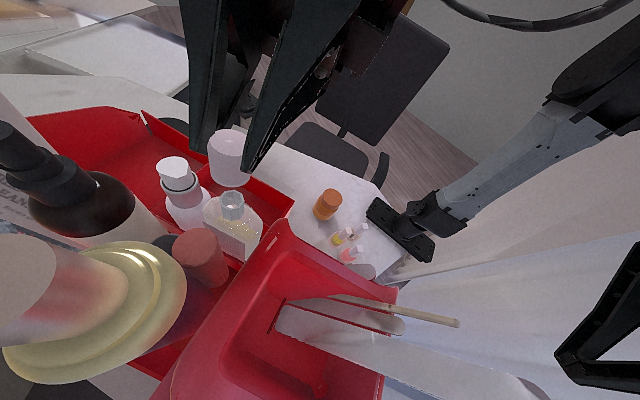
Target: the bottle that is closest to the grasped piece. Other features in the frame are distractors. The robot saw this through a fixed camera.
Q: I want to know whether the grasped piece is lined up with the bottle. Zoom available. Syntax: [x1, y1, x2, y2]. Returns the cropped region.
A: [180, 100, 300, 220]
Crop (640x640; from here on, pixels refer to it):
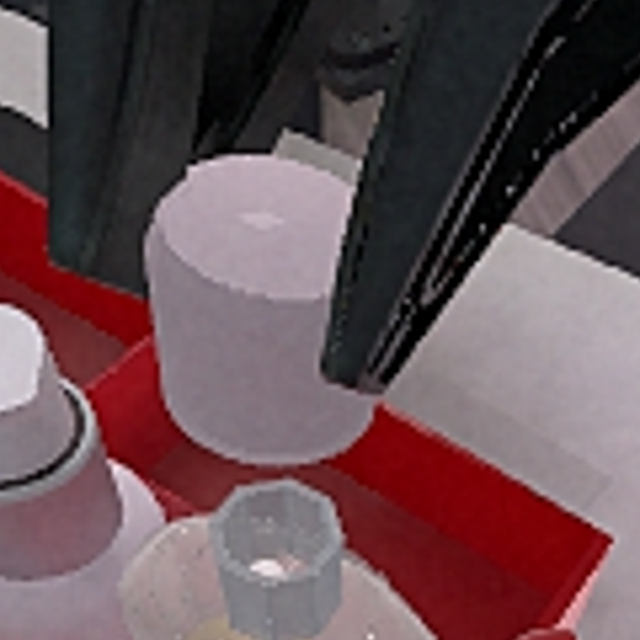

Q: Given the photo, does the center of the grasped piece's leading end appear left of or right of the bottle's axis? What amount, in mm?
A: Right, 1 mm

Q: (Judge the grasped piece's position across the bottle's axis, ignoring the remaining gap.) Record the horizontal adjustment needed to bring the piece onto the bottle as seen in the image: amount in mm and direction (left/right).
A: 1 mm left

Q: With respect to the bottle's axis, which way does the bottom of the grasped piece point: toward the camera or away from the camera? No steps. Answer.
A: Toward

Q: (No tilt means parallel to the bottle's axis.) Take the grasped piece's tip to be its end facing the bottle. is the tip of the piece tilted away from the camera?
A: no
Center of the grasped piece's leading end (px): [273, 389]
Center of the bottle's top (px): [277, 530]
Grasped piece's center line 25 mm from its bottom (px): [277, 206]
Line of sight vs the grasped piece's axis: 41°
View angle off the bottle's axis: 30°
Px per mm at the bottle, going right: 8.2
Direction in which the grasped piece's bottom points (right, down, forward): [-0.36, 0.56, 0.75]
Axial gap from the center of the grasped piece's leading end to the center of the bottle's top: 31 mm
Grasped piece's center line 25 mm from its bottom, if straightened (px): [259, 218]
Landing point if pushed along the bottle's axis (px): [285, 530]
